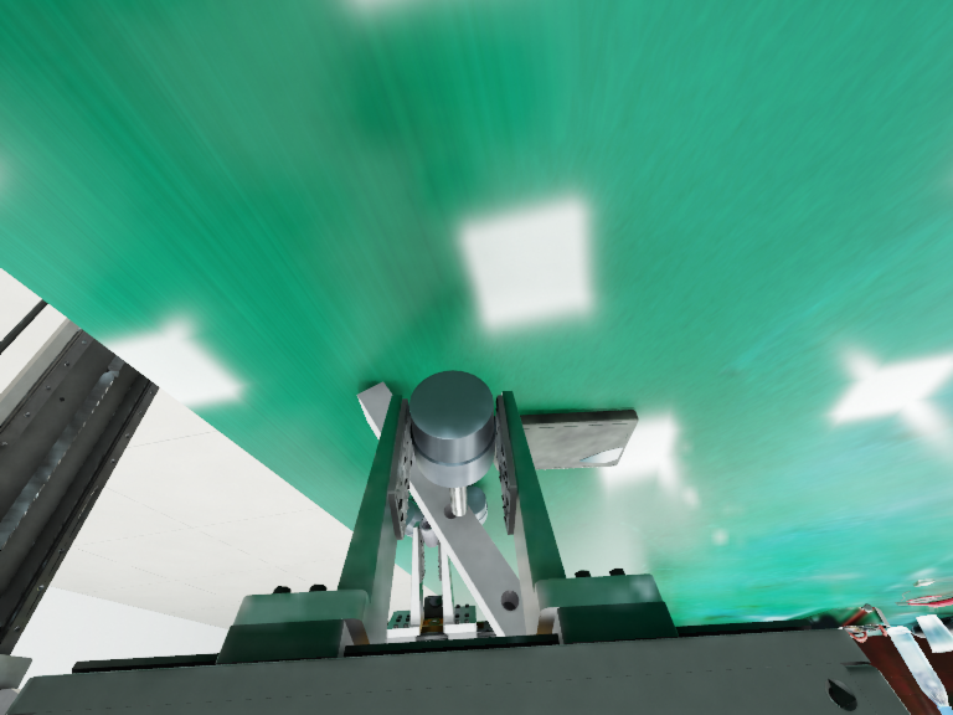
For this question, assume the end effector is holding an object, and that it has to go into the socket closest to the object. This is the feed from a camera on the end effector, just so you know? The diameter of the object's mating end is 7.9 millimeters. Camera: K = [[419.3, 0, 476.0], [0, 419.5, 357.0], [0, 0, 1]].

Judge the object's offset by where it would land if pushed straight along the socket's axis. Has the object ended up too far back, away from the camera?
No
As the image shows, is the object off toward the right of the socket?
Yes
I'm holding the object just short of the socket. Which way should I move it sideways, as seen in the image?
Left.
